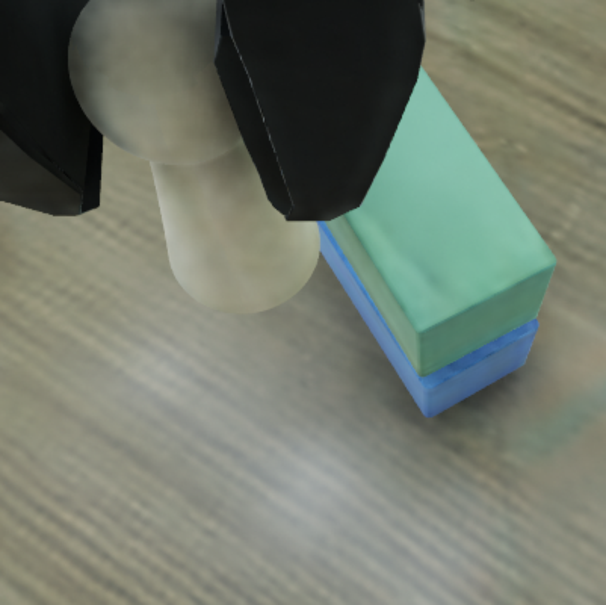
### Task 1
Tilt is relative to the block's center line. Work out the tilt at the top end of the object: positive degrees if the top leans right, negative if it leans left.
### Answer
+3°

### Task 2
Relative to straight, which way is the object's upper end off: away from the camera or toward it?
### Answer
Its upper end is off toward the camera.

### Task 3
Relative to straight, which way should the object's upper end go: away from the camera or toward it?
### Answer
Its upper end should go away from the camera.

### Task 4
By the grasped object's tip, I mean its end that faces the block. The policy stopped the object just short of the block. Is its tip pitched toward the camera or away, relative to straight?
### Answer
Its tip is pitched away from the camera.

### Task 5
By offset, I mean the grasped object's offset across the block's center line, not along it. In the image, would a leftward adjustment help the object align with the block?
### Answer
No

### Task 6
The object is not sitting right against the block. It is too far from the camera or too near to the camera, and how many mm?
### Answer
Too near to the camera, by 8.9 mm.

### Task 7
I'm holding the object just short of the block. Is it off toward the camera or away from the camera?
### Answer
It's off toward the camera.
